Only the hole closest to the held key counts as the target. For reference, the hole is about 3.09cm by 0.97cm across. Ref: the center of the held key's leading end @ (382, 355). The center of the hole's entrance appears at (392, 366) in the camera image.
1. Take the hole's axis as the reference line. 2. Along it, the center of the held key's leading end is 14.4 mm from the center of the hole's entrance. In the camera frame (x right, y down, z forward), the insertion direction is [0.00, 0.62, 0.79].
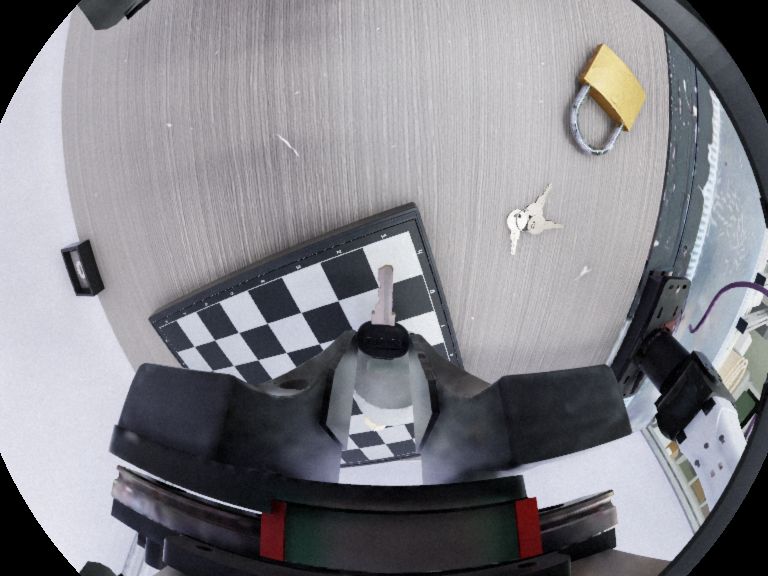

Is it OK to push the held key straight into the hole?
Not yet. Swing the held key's back end 7° toward the camera, pivoting on its leading end. Turn it 5° counterclockwise, as seen from its back end. Move the held key 5.8 mm right. Then push it straight in.
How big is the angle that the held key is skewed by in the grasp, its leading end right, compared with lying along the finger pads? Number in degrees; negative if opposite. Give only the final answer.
-1
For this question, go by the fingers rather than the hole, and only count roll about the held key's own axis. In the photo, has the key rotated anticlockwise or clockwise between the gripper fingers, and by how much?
It has rotated 5° clockwise between the fingers.
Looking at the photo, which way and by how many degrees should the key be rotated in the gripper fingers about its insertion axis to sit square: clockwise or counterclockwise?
counterclockwise, 5°
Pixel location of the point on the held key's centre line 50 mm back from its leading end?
(383, 291)
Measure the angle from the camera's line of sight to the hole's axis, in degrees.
23°
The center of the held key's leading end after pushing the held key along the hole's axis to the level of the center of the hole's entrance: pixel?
(383, 365)
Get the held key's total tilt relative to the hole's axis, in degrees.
7°
